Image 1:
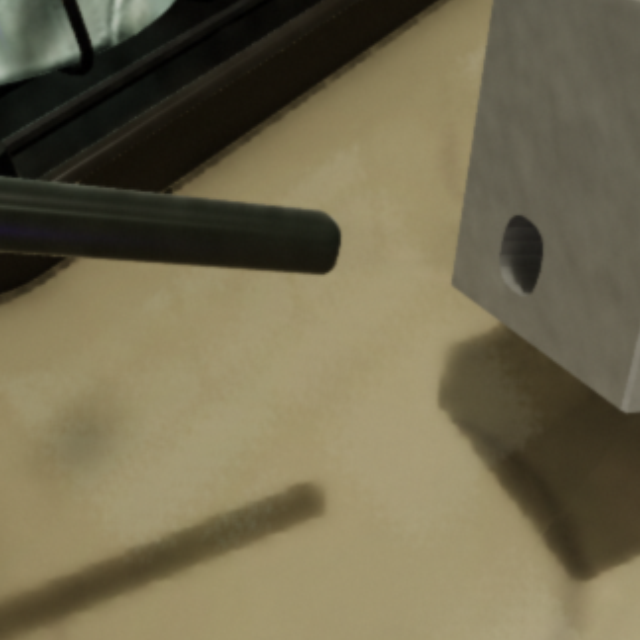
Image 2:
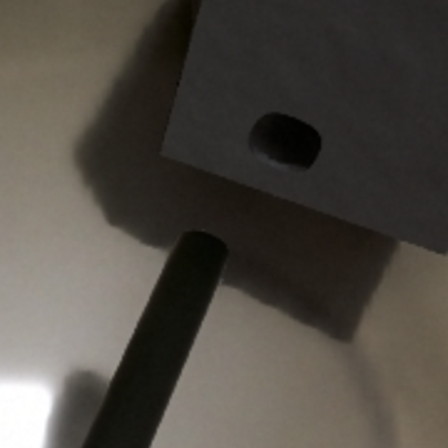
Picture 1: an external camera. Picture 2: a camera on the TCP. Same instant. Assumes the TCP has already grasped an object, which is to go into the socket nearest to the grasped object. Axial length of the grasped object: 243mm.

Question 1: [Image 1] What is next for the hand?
Tilt the object's back end 5° toward the bottom of the picture and 3° away from the viewer, pivoting on its leading end. Shift the object 1.7 mm toward the bottom of the picture and 3.8 mm toward the viewer. Then guide it straight in.
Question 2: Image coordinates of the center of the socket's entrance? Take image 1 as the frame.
(520, 255)
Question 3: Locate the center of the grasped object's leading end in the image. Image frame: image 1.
(331, 243)
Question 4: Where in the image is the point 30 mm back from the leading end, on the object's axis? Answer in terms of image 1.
(86, 222)
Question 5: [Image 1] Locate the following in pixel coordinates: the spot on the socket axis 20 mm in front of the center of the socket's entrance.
(389, 257)
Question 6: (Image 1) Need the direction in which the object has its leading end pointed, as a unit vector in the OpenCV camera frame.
[0.82, -0.04, 0.57]
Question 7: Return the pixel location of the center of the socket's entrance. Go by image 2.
(284, 143)
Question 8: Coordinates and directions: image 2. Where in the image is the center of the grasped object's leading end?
(203, 247)
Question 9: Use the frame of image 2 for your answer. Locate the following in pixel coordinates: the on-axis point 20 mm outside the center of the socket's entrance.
(244, 231)
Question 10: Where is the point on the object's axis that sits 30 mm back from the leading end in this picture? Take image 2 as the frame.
(139, 392)
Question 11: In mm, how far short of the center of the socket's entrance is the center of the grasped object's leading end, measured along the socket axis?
26.2 mm
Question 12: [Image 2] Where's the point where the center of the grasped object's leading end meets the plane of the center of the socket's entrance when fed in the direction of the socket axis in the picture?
(257, 131)
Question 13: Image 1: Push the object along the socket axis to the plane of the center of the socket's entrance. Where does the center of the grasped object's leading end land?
(505, 243)
